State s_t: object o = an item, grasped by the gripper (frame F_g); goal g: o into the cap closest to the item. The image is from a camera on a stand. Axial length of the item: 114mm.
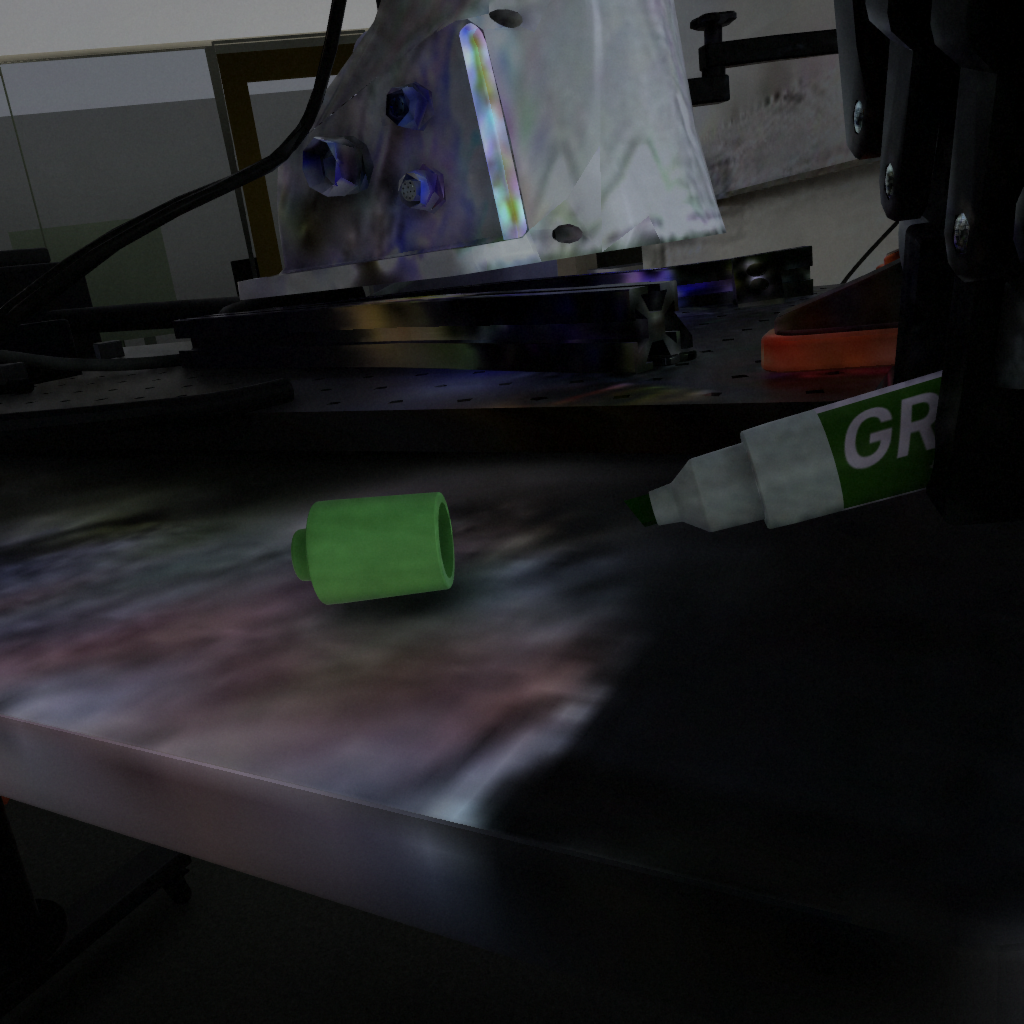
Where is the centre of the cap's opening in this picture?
(446, 540)
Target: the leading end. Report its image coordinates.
(627, 512)
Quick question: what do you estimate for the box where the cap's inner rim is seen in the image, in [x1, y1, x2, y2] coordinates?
[438, 502, 453, 578]
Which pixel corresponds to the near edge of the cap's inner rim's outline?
(439, 540)
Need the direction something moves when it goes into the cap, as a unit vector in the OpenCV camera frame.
[-0.99, 0.11, 0.09]
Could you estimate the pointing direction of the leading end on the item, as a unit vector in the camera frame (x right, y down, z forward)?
[-0.94, 0.27, 0.22]
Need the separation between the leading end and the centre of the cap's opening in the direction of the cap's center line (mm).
32.0 mm
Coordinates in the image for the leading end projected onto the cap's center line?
(628, 521)
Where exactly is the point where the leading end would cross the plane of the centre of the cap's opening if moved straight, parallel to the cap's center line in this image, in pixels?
(443, 531)
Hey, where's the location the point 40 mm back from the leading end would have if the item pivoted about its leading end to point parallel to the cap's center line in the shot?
(867, 487)
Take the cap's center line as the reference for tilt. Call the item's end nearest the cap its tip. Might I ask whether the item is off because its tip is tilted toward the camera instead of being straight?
No
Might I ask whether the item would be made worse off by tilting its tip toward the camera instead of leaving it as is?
No
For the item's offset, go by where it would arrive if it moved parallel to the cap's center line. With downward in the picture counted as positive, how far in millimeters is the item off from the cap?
-1.5 mm
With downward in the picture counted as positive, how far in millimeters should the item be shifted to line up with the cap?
+1.5 mm
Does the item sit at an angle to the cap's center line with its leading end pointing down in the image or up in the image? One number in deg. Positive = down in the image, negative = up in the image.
10
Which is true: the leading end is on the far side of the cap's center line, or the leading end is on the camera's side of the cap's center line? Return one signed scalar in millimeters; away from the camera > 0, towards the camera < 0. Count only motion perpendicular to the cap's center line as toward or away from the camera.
-1.6
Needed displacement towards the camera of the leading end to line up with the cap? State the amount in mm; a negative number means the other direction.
-1.6
